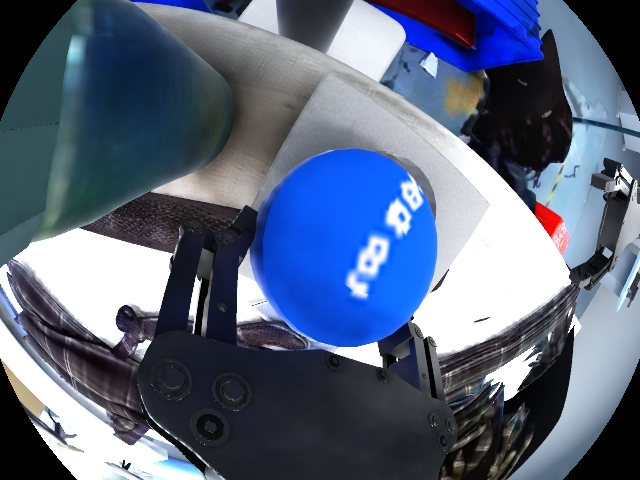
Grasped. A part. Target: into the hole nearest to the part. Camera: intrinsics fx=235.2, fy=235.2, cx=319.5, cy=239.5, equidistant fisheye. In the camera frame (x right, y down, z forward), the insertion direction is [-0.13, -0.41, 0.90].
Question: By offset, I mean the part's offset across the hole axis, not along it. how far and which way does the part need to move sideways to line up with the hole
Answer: 27.0 mm right
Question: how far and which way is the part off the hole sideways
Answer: 27.0 mm left
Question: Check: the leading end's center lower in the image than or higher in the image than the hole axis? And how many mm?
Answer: lower, 3.2 mm
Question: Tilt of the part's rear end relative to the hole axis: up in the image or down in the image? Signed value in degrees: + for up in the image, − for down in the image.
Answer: +22.2
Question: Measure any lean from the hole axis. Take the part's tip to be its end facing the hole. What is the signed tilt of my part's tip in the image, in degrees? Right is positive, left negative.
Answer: -14.0°
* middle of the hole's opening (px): (375, 223)
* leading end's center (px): (333, 248)
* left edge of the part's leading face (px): (248, 254)
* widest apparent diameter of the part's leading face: 160 px
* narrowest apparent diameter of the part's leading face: 148 px
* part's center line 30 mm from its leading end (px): (370, 252)
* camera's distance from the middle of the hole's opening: 12.9 cm
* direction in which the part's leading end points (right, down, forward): [-0.35, -0.01, 0.94]
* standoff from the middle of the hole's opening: 20.9 mm
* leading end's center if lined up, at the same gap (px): (390, 238)
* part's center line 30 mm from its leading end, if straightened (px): (349, 288)
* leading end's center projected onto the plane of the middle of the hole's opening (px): (326, 230)
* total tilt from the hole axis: 26.7 degrees
